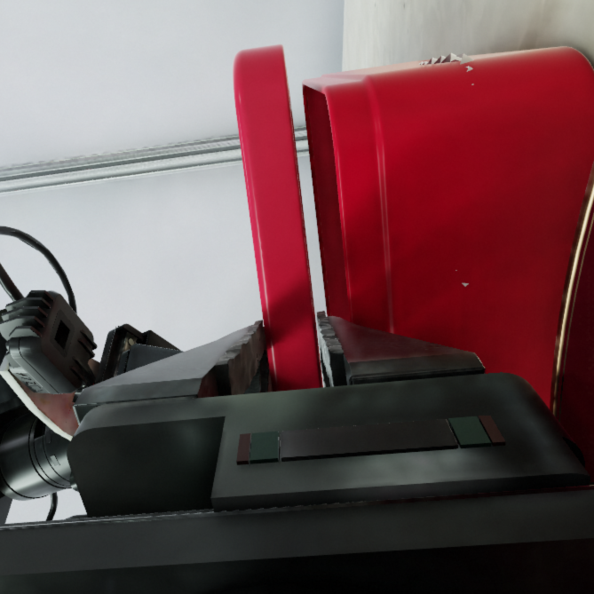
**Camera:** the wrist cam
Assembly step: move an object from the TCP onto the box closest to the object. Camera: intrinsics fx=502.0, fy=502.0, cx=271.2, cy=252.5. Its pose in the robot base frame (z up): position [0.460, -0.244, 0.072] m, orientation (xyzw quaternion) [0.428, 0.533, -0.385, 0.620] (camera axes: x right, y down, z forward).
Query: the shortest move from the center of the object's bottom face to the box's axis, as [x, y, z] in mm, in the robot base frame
[-1.6, 7.9, 0.0]
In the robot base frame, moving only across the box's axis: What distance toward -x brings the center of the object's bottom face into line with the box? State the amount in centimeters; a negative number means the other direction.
+0.16
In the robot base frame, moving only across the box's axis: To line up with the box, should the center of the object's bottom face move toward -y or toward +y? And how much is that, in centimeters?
+y, 0.79 cm
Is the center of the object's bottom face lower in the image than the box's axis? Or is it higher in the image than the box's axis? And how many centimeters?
higher, 0.17 cm
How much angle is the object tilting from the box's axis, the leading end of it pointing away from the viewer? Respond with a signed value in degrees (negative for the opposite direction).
-1
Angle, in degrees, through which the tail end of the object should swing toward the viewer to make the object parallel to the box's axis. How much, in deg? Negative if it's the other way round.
+1
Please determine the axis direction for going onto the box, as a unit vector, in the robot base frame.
[0.00, 0.00, -1.00]
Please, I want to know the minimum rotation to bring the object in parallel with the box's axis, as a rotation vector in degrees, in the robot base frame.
[-1, 0, 0]
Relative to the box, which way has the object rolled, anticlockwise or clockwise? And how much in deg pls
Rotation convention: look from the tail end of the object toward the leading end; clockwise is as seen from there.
anticlockwise, 10 degrees
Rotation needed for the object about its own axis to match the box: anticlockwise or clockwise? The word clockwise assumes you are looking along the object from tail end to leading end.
clockwise
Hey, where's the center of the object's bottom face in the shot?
(312,288)
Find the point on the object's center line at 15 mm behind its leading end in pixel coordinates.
(280,292)
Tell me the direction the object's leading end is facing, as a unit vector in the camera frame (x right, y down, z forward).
[0.99, -0.11, -0.07]
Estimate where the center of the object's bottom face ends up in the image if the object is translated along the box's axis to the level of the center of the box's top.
(330,286)
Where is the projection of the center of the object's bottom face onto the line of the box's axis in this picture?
(312,292)
